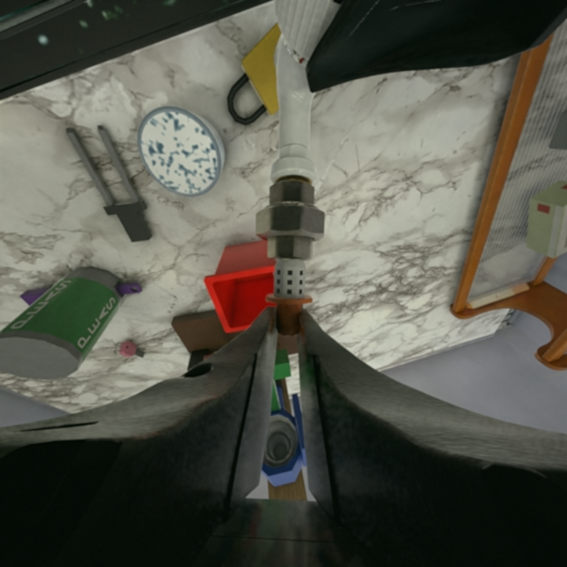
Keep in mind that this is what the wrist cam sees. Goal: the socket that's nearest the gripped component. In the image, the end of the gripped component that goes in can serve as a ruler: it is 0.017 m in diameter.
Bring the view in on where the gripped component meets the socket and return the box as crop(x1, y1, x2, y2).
crop(220, 240, 350, 370)
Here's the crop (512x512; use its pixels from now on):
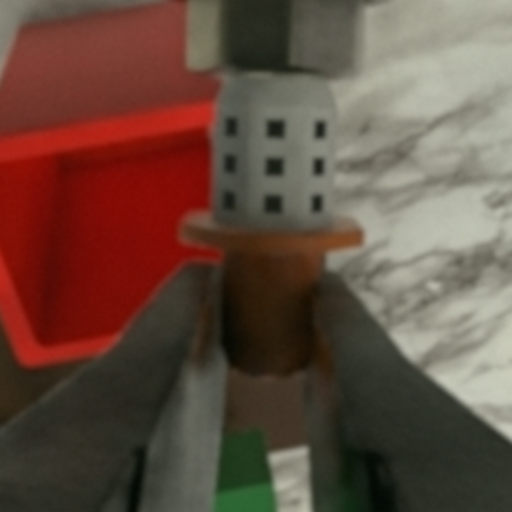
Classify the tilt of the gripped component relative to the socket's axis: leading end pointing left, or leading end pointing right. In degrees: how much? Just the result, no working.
1° right
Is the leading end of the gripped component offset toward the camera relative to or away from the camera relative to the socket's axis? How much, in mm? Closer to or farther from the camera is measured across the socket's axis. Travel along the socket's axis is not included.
Unclear from this view: probably between 24.0 mm toward and 2.0 mm toward. I'd look again from closer, or from another side.
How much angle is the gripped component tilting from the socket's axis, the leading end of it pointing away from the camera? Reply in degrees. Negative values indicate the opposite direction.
-1
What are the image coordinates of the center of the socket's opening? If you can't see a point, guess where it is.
(276, 77)
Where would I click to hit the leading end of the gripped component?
(276, 77)
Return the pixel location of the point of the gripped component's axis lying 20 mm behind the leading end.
(272, 217)
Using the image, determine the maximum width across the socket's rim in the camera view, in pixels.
123
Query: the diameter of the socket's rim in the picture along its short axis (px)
6
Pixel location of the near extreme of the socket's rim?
(276, 73)
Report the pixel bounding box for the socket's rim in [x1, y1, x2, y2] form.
[214, 73, 337, 80]
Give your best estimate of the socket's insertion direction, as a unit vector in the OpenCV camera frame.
[0.02, -1.00, -0.07]
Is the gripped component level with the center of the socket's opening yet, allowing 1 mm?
yes
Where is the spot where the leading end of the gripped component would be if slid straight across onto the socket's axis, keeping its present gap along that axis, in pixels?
(276, 81)
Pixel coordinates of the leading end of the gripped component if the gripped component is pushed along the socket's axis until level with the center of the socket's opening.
(277, 73)
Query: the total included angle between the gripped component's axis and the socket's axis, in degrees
1
